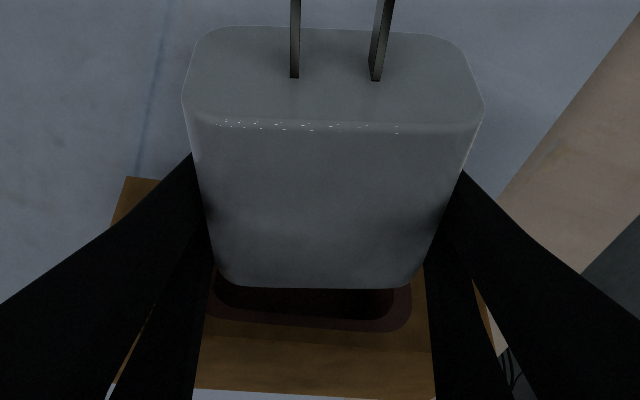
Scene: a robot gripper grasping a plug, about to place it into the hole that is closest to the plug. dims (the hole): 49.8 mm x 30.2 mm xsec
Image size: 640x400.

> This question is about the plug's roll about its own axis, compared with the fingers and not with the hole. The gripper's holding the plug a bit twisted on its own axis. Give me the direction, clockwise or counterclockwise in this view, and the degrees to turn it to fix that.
Clockwise, 2°
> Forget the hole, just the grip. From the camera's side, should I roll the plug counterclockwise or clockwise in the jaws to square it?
clockwise
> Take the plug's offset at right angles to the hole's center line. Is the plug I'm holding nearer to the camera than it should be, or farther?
It's nearer than it should be.
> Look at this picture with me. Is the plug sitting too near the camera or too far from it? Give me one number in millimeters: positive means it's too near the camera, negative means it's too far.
+3.1 mm
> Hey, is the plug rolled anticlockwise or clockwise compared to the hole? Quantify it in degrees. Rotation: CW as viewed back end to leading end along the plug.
anticlockwise, 1 deg
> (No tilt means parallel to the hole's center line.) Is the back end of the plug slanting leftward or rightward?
It slants leftward.
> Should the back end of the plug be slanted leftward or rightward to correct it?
It should be slanted rightward.
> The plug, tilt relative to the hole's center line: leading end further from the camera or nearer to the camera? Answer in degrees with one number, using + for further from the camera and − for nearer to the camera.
-2
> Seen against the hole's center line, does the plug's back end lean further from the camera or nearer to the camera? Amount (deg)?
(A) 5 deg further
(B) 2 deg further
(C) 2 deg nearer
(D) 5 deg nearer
B
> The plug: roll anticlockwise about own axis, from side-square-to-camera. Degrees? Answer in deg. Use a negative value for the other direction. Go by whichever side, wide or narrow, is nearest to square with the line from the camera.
5
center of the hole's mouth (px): [306, 263]
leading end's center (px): [318, 242]
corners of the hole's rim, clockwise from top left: [222, 207], [387, 228], [396, 323], [206, 306]
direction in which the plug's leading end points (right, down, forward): [-0.06, 0.65, 0.76]
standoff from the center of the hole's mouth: 17.3 mm
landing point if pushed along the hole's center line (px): [305, 273]
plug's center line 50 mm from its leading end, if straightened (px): [383, 82]
